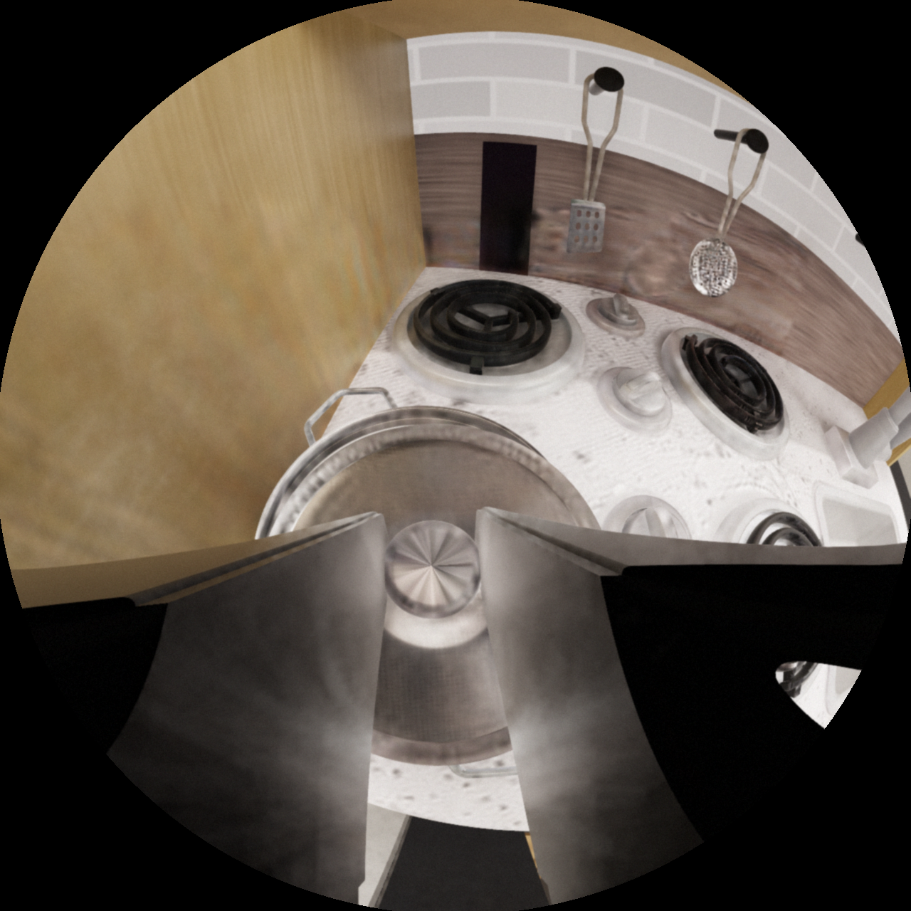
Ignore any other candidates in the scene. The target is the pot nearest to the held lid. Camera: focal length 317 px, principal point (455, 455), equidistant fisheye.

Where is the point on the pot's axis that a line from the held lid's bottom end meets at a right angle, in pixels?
(401, 540)
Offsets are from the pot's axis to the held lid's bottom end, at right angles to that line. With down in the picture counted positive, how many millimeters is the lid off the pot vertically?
10.4 mm
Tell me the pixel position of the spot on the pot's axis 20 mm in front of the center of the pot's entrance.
(389, 522)
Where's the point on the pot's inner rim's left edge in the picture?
(258, 536)
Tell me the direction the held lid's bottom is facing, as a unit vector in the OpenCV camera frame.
[-0.03, 0.53, 0.84]
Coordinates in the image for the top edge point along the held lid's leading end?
(438, 424)
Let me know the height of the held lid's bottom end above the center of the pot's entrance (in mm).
6.4 mm
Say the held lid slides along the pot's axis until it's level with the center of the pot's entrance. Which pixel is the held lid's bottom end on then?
(436, 584)
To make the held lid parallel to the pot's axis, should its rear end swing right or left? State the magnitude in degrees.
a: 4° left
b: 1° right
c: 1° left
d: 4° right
a
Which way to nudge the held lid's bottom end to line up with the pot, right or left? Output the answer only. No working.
left
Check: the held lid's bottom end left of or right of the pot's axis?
right
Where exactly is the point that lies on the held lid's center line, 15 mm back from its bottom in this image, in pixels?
(432, 568)
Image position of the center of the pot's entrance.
(405, 546)
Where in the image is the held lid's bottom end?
(434, 580)
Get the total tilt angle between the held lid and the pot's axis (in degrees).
4°
